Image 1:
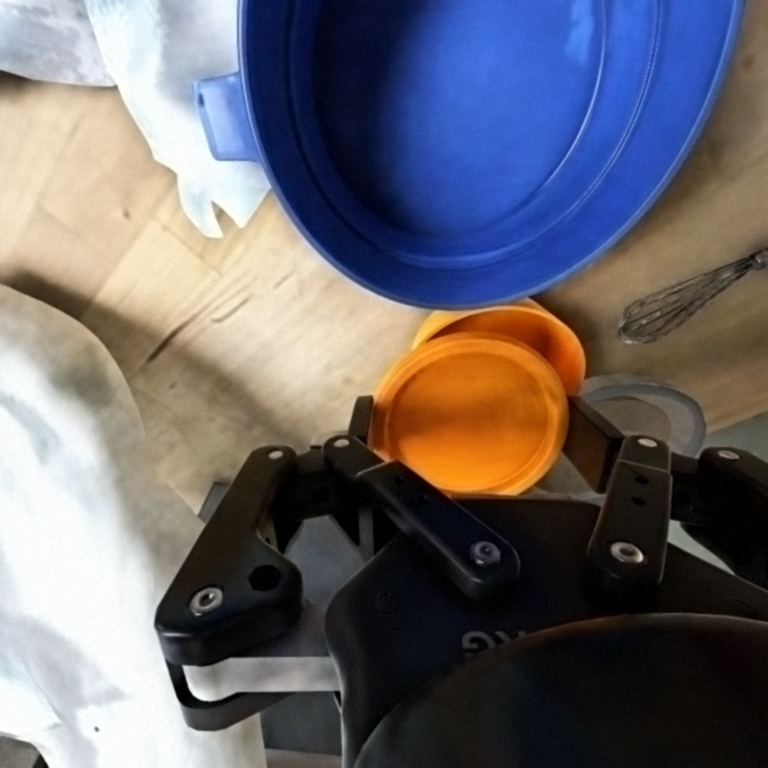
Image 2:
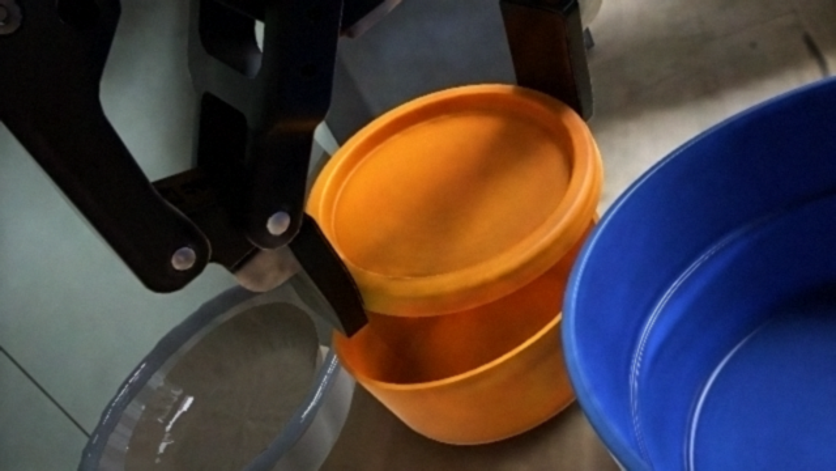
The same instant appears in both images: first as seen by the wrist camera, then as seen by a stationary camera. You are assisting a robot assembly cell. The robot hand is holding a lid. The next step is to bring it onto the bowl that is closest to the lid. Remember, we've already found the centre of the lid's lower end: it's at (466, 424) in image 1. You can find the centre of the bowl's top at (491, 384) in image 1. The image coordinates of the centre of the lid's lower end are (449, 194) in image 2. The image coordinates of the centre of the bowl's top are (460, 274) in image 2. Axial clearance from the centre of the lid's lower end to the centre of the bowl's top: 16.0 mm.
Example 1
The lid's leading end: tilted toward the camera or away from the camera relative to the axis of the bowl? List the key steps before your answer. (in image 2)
Leading end at (449, 194)
10 mm back along its center line: (438, 165)
If it were straight, that would be at (432, 163)
The difference has a component of 4.1 px toward the camera
At about 1.59 px/mm, that's 4.1 / 1.59 = 2.6 mm
Its rear end leans asin(2.6 / 10) = 15° that way, so its leading end points away from the camera
Answer: away

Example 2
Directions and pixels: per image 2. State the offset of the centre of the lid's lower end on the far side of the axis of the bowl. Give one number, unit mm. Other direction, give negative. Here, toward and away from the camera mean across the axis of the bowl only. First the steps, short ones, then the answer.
Image 2: leading end at (449, 194), bowl at (460, 274)
Image 1: leading end at (466, 424), bowl at (491, 384)
Let g be the gap along the axis, d the offset away from image 2's camera, and s the offset to the right in image 2
s ≈ 7.3 mm
In image 2 it looks 19.8 mm out along the axis: 0.84 g + 0.54 d - 0.01 s = 19.8
In image 1 it looks -13.6 mm across the axis (right is positive): -0.7 d - 0.71 s = -13.6
Solving: g = 15.9 mm, d = 12.0 mm
Answer: 12.0

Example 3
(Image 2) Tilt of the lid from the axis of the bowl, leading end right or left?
left
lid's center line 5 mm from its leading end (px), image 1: (468, 430)
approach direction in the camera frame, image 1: [0.04, -0.62, 0.78]
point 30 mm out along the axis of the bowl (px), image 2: (408, 181)
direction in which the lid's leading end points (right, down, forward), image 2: [0.29, 0.67, 0.68]
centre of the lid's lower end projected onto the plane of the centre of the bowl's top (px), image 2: (474, 241)
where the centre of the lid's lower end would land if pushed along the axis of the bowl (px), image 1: (462, 398)

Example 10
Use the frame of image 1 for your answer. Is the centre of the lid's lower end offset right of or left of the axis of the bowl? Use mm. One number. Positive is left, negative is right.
13.3

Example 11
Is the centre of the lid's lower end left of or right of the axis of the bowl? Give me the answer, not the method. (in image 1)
left
